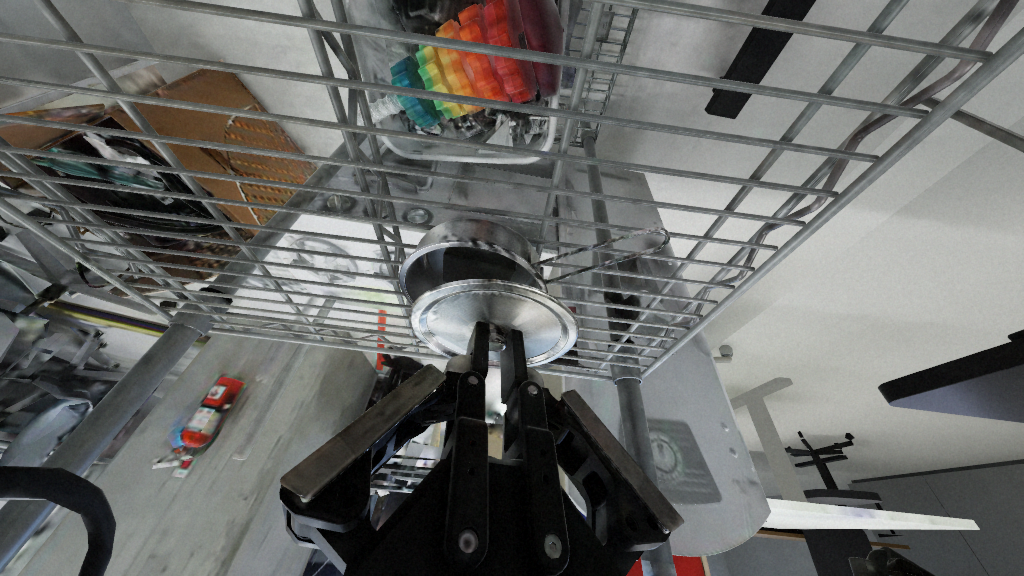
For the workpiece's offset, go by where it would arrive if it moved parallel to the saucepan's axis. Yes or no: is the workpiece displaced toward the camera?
Yes
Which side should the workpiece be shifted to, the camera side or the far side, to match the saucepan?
The far side, 6.3 mm.
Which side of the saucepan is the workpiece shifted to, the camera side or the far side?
The camera side, 6.3 mm.
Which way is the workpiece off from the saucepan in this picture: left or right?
right
